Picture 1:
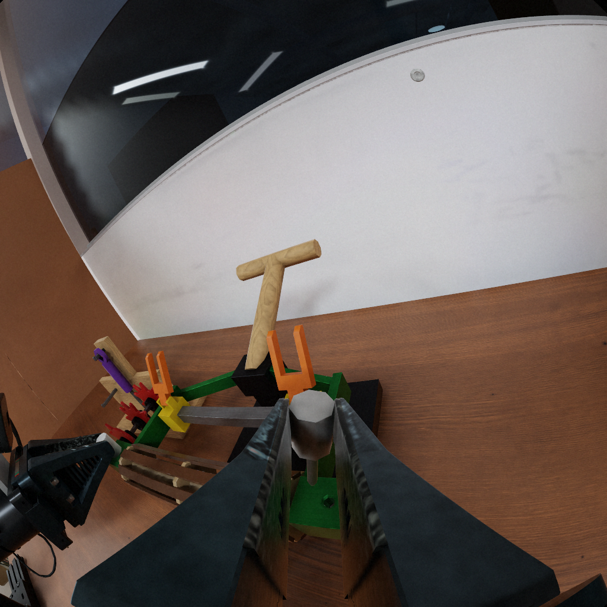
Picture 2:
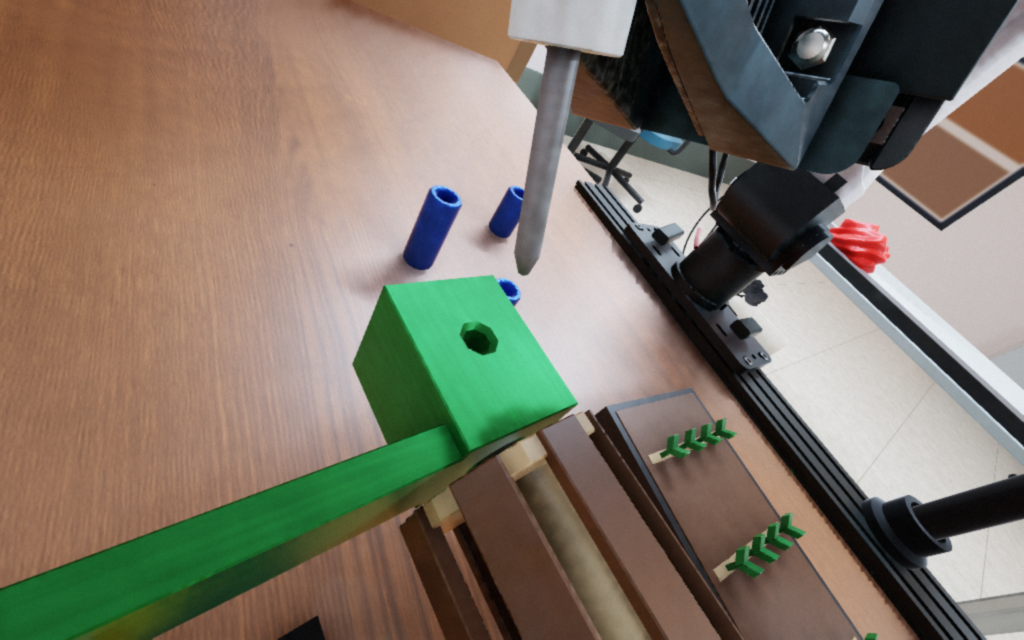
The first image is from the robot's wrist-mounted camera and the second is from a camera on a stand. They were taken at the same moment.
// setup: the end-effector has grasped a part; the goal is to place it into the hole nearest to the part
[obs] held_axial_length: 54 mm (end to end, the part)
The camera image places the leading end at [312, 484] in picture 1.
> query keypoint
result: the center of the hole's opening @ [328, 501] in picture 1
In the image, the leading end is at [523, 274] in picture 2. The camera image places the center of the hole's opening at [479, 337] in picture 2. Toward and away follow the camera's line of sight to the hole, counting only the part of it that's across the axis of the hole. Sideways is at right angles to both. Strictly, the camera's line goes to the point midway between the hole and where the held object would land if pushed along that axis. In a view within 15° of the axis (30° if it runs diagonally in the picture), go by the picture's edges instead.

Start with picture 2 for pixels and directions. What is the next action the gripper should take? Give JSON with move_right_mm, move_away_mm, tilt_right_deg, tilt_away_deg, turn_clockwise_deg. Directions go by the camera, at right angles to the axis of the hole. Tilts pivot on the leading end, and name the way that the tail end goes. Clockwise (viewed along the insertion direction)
{"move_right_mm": 0.2, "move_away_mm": 1.6, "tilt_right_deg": 22, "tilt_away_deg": -5, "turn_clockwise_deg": 0}
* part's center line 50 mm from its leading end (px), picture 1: [312, 413]
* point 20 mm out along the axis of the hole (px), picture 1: [312, 487]
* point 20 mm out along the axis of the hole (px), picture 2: [528, 268]
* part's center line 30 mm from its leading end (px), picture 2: [560, 66]
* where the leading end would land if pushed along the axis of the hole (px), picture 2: [475, 341]
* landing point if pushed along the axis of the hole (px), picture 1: [327, 499]
